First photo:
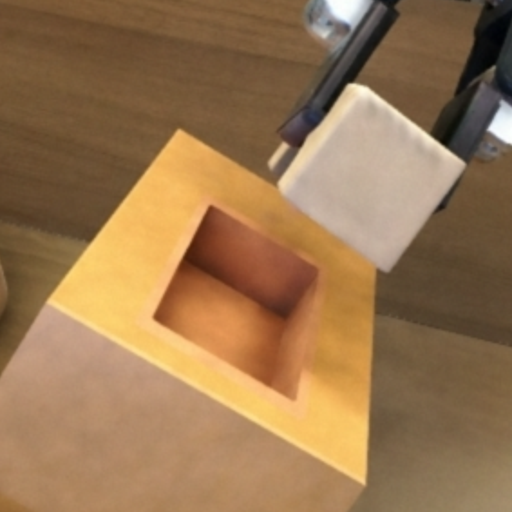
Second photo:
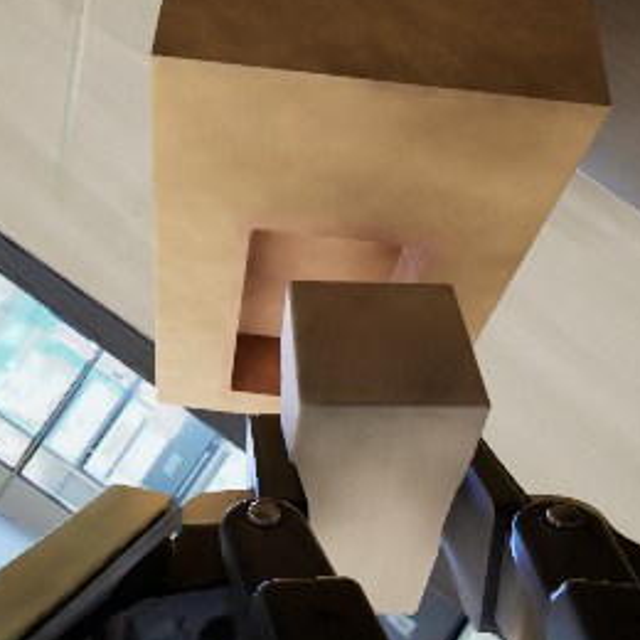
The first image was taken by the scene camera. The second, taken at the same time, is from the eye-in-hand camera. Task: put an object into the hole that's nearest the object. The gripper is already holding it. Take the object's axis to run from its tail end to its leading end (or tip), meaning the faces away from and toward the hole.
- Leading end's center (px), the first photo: [320, 213]
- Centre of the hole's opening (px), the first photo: [247, 290]
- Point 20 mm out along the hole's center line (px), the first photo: [292, 222]
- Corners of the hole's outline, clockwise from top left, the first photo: [210, 203], [319, 269], [295, 402], [150, 318]
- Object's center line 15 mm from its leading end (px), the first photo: [357, 163]
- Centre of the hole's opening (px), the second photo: [315, 329]
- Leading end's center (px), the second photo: [347, 399]
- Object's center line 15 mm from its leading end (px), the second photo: [356, 459]
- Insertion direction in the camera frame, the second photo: [0.10, -0.84, 0.54]
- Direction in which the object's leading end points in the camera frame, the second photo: [-0.01, -0.67, 0.74]
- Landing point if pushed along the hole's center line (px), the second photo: [349, 307]
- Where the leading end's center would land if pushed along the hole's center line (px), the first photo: [273, 284]

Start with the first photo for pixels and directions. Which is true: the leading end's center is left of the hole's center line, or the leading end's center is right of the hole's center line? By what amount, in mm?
4.3 mm right

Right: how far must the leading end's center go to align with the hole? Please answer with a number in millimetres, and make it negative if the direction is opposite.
-4.3

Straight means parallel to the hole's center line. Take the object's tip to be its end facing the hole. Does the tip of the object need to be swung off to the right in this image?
Yes.

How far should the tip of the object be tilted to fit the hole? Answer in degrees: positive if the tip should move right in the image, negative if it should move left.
+3°

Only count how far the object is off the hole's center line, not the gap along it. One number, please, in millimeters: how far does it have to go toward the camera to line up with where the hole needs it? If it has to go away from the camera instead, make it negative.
+10.8 mm

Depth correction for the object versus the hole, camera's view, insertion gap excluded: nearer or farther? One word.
nearer

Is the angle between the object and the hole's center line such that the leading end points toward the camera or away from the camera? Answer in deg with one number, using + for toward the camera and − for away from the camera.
16

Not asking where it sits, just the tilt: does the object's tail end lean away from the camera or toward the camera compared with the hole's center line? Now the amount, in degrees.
16 degrees away
